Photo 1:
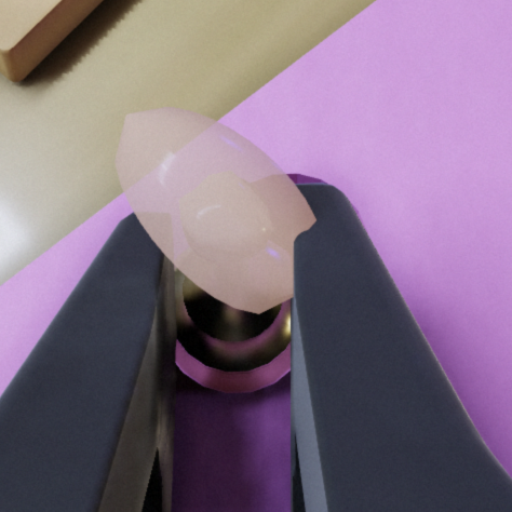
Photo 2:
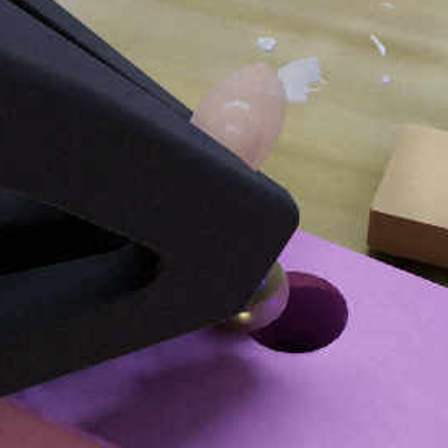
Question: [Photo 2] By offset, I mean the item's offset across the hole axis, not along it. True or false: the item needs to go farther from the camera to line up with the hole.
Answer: False

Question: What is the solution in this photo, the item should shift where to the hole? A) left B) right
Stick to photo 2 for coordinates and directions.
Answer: B

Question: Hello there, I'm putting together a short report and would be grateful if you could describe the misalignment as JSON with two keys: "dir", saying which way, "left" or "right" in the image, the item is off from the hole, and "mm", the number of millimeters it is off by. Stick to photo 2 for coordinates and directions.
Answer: {"dir": "left", "mm": 6.2}

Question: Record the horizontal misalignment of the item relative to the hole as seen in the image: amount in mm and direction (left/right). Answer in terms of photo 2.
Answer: 6.2 mm left
